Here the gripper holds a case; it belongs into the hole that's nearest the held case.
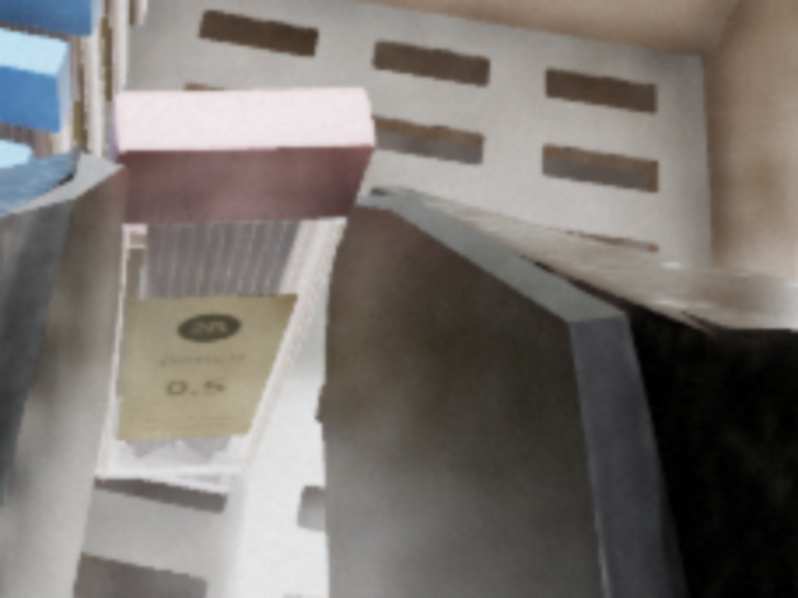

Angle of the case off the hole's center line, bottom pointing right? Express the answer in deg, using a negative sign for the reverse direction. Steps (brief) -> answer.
Bottom at (171, 457)
50 mm back along its center line: (213, 269)
If it were straight, that would be at (182, 255)
The difference has a component of 31.5 px right
At about 11.86 px/mm, that's 31.5 / 11.86 = 2.7 mm
Its top leans asin(2.7 / 50) = 3° that way, so its bottom points left
Final answer: -3
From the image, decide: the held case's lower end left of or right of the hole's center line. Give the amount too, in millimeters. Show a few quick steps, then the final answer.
Bottom at (171, 457), hole at (155, 478)
Gap along the axis ≈ 3.6 mm
Pushed straight in, it lands at (171, 467)
Its miss has a component of 15.3 px right
Scale that way ≈ 8.4 px/mm
Offset = 15.3 / 8.4 = 1.8 mm
Final answer: 1.8 mm right
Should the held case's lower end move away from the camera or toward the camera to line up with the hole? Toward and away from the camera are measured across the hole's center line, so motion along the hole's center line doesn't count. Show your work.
Bottom at (171, 457), hole at (155, 478)
Gap along the axis ≈ 3.6 mm
Pushed straight in, it lands at (171, 467)
Its miss has a component of 11.9 px away from the camera
Scale that way ≈ 7.68 px/mm
Offset = 11.9 / 7.68 = 1.5 mm
Final answer: Toward
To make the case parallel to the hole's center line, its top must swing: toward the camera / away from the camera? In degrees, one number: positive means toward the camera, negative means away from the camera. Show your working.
If it were straight, the case would be seen about 20° from end-on
It's seen about 19° from end-on
Its top leans 20 - 19 = 1° toward the camera, so its bottom points away from the camera
Final answer: -1
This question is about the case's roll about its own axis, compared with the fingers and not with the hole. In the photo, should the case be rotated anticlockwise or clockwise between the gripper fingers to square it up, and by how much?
It should be rotated 9° clockwise between the fingers.
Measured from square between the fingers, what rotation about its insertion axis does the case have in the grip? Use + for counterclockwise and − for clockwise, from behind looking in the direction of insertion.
9°
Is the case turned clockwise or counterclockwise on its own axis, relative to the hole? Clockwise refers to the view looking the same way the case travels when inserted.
Counterclockwise
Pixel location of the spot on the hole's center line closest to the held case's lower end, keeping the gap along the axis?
(155, 468)
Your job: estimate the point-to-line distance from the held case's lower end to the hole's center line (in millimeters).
2.4
